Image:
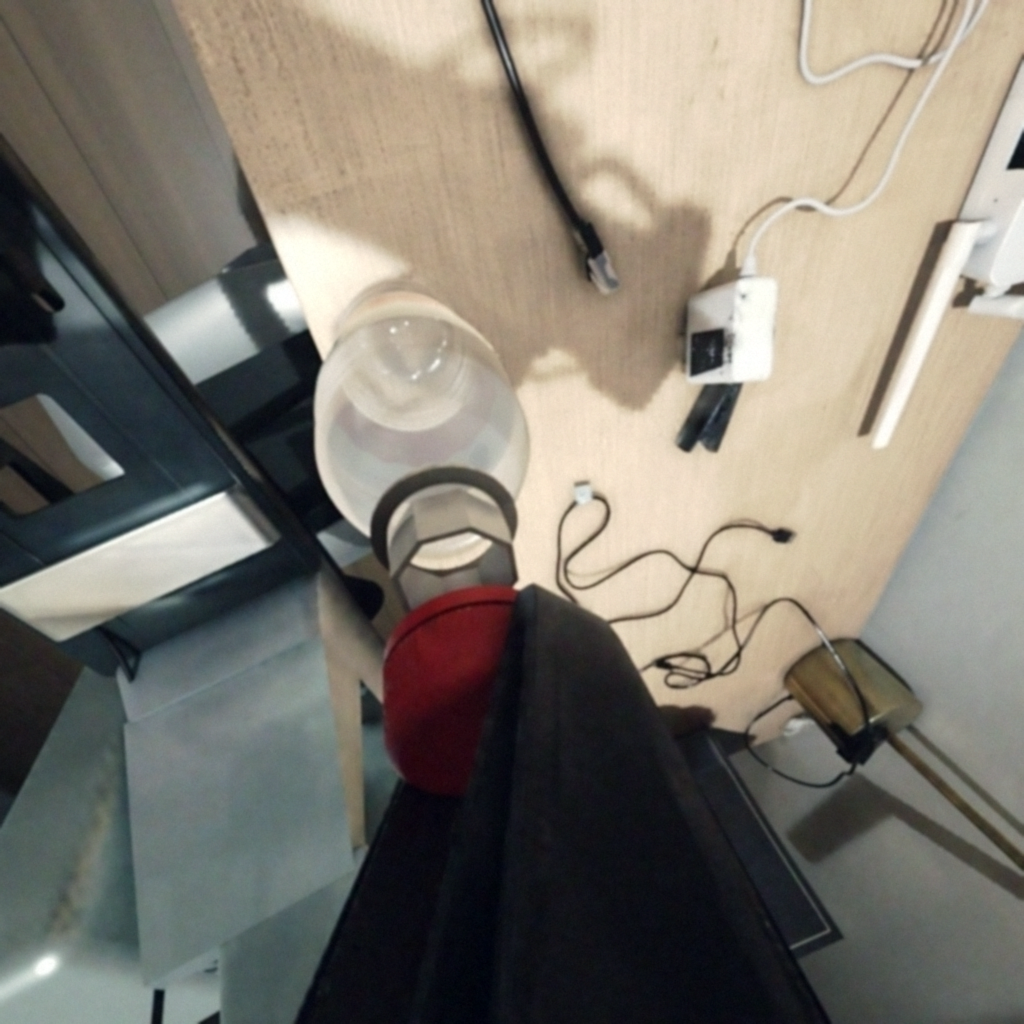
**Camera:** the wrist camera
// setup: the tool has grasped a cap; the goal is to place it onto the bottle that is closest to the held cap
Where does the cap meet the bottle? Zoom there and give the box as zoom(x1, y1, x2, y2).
zoom(350, 470, 640, 760)
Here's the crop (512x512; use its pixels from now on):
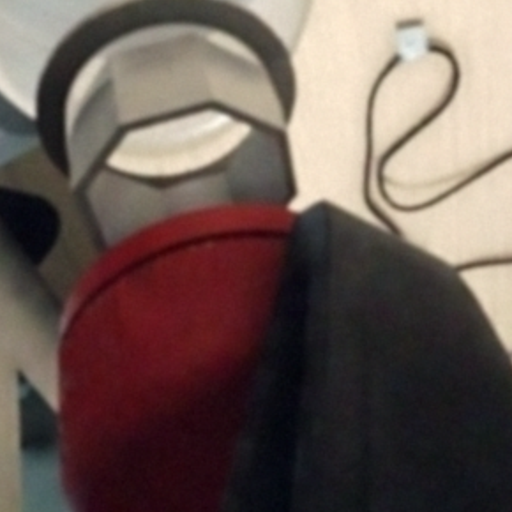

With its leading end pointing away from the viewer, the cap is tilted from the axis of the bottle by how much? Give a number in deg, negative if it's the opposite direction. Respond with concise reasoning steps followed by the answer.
Leading end at (221, 321)
10 mm back along its center line: (238, 411)
If it were straight, that would be at (243, 412)
The difference has a component of 2.4 px toward the viewer
At about 6.26 px/mm, that's 2.4 / 6.26 = 0.4 mm
Its rear end leans asin(0.4 / 10) = 2° that way, so its leading end points away from the viewer
Final answer: 2

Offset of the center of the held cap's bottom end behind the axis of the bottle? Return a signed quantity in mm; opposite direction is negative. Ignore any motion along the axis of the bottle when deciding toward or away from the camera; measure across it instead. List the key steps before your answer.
Leading end at (221, 321), bottle at (192, 193)
Gap along the axis ≈ 14.6 mm
Pushed straight on, it lands at (196, 218)
Its miss has a component of 24.6 px away from the viewer
Scale that way ≈ 6.38 px/mm
Offset = 24.6 / 6.38 = 3.9 mm
Final answer: 3.9

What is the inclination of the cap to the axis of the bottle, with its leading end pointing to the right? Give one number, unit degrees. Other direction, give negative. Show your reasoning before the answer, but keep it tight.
Leading end at (221, 321)
10 mm back along its center line: (238, 411)
If it were straight, that would be at (243, 412)
The difference has a component of 4.8 px to the left
At about 11.46 px/mm, that's 4.8 / 11.46 = 0.4 mm
Its rear end leans asin(0.4 / 10) = 2° that way, so its leading end points to the right
Final answer: 2

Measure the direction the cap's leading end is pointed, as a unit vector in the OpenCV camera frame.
[-0.22, -0.53, 0.82]

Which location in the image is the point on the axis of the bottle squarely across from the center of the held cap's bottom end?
(217, 296)
